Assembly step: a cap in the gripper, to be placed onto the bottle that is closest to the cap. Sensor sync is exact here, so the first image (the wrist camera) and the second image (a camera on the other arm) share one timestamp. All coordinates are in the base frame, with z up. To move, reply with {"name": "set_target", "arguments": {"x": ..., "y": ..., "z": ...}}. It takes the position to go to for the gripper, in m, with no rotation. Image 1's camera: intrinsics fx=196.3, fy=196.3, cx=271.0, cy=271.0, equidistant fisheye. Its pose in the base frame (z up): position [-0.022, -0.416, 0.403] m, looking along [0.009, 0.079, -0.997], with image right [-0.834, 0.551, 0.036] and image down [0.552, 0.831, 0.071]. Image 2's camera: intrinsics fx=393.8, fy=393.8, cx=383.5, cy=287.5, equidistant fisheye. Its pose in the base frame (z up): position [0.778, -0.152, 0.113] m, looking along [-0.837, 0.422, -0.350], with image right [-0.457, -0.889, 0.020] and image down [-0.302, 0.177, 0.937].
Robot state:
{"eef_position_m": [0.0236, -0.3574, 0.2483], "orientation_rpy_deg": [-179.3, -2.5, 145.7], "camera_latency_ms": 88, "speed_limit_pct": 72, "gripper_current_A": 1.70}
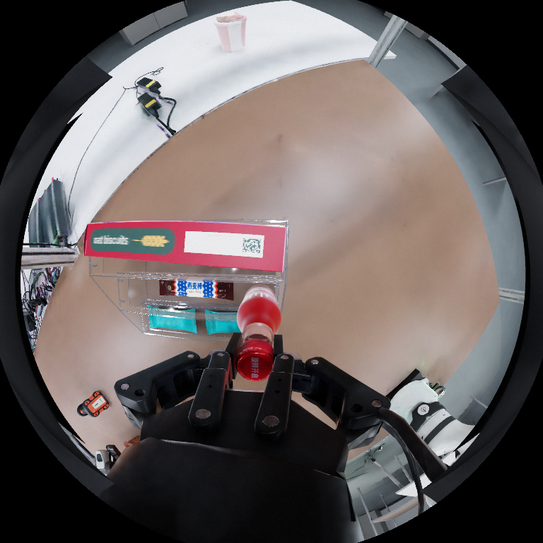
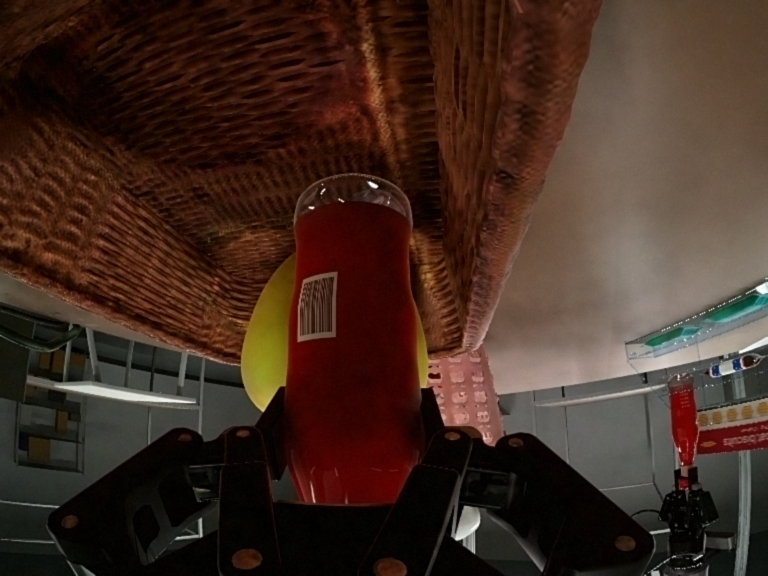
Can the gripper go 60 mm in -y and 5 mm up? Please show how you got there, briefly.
Now at [0.0236, -0.3574, 0.2483]
Move by [0.0000, -0.0600, 0.0050]
x: 0.0236 + 0.0000 = 0.0236
y: -0.3574 - 0.0600 = -0.4174
z: 0.2483 + 0.0050 = 0.2533
Answer: {"name": "set_target", "arguments": {"x": 0.0236, "y": -0.4174, "z": 0.2533}}
